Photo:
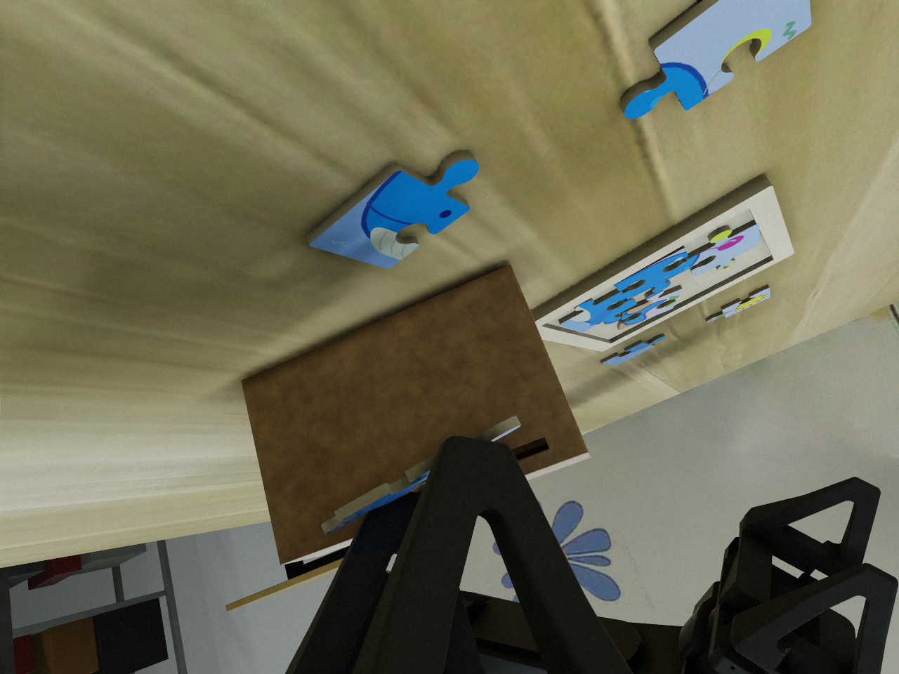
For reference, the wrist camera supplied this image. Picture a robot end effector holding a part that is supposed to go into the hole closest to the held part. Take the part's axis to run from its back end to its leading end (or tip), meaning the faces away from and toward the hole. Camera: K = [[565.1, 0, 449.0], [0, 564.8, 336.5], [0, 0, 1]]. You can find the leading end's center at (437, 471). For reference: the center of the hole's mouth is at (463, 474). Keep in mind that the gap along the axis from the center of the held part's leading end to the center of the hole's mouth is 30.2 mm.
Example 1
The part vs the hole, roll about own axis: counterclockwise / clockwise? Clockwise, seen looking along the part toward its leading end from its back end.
counterclockwise
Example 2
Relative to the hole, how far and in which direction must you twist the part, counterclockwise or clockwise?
Twist it 8° clockwise.
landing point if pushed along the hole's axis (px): (465, 474)
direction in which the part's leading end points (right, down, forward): [0.27, 0.14, 0.95]
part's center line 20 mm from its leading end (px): (411, 478)
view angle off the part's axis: 17°
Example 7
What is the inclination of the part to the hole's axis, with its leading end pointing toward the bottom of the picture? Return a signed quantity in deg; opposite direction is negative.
-6
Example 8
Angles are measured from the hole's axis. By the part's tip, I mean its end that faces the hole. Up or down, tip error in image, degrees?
Up 6°
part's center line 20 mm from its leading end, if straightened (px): (412, 468)
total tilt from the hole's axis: 6°
